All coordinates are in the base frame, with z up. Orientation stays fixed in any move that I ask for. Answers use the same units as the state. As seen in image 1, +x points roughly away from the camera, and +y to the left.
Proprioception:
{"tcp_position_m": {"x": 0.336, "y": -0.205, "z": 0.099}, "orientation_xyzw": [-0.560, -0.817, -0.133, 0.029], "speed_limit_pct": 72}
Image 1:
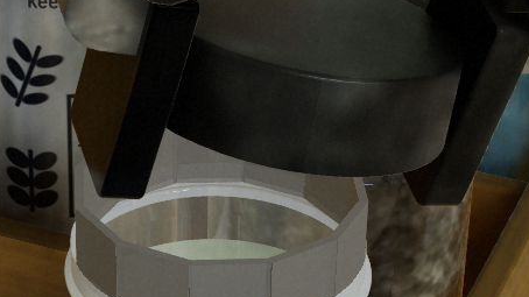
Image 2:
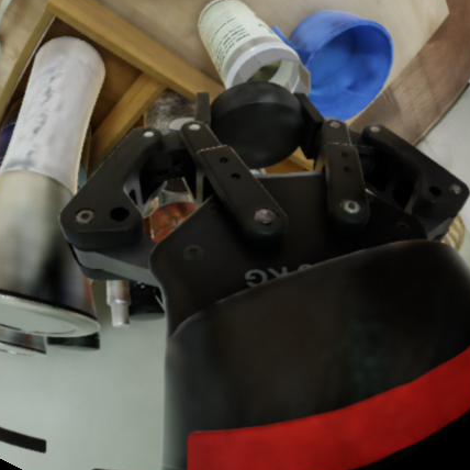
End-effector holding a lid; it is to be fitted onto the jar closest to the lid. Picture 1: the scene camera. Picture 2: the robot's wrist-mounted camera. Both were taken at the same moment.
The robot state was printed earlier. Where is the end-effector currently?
{"x": 0.336, "y": -0.205, "z": 0.099}
